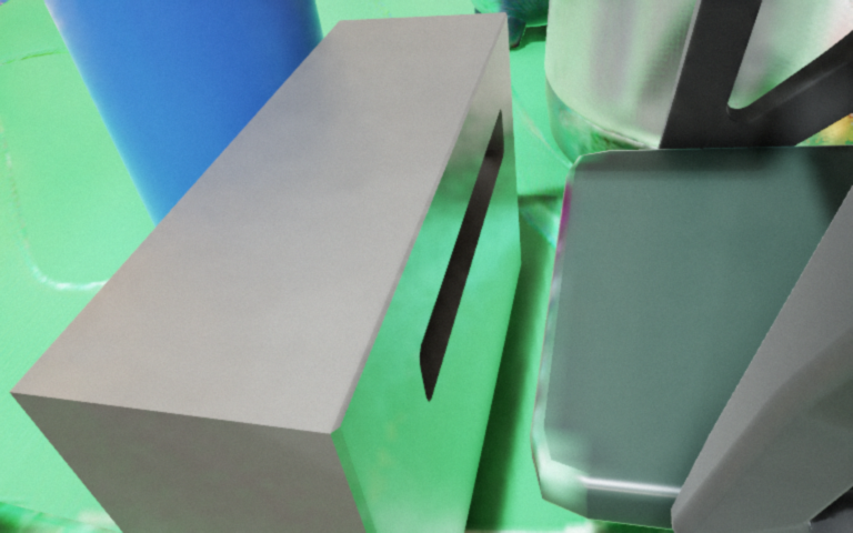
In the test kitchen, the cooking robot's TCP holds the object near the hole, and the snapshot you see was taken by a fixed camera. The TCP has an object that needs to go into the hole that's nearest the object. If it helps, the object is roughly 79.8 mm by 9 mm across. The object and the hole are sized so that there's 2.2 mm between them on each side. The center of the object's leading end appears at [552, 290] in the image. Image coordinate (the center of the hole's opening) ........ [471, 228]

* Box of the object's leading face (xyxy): [524, 157, 568, 493]
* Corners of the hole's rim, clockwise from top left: [501, 105], [504, 152], [428, 408], [417, 355]
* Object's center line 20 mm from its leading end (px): [675, 294]
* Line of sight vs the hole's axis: 78 degrees
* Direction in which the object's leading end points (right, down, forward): [-0.96, -0.02, 0.28]
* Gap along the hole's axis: 19 mm
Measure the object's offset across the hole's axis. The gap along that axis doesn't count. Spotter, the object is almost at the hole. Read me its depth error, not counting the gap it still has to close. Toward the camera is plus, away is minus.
+21 mm
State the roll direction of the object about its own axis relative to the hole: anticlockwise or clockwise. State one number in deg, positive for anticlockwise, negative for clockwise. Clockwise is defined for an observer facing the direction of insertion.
1
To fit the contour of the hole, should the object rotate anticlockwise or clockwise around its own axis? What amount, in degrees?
1 degree clockwise
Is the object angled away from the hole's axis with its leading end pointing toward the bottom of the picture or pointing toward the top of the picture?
Down
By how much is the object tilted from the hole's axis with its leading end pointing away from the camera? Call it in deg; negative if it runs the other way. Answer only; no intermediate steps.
1
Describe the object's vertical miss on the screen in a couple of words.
Too far down
